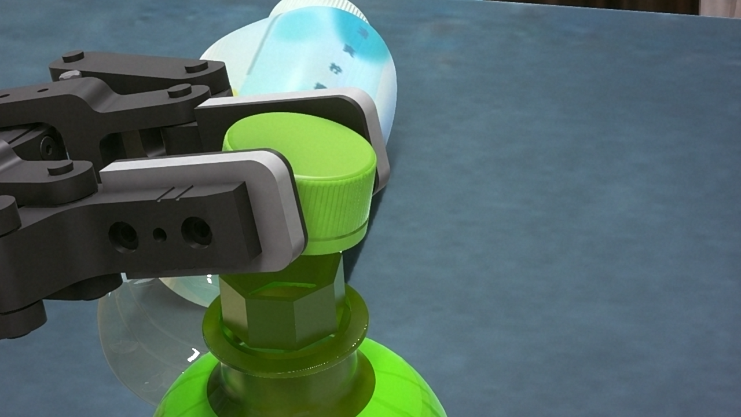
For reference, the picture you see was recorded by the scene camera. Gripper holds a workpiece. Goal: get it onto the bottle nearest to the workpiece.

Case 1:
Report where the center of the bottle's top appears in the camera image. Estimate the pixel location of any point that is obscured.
(280, 264)
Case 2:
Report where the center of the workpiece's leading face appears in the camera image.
(289, 217)
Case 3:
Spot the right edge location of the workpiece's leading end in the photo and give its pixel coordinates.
(366, 225)
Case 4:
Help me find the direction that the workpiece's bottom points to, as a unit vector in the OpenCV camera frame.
[-0.16, 0.88, 0.45]
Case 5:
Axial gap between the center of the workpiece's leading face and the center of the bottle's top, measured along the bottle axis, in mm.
14.1 mm
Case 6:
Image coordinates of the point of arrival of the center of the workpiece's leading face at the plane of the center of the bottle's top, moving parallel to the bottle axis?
(294, 275)
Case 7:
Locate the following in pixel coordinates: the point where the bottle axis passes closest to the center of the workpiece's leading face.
(275, 206)
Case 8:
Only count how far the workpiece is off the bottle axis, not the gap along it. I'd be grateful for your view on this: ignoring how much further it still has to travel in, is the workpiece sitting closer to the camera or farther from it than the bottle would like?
closer
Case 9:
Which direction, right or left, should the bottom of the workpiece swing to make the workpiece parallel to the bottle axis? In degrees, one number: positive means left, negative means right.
-13
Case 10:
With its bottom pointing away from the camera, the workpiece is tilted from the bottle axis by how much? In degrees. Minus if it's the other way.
-7
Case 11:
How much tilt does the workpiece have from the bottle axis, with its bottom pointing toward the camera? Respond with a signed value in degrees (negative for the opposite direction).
7
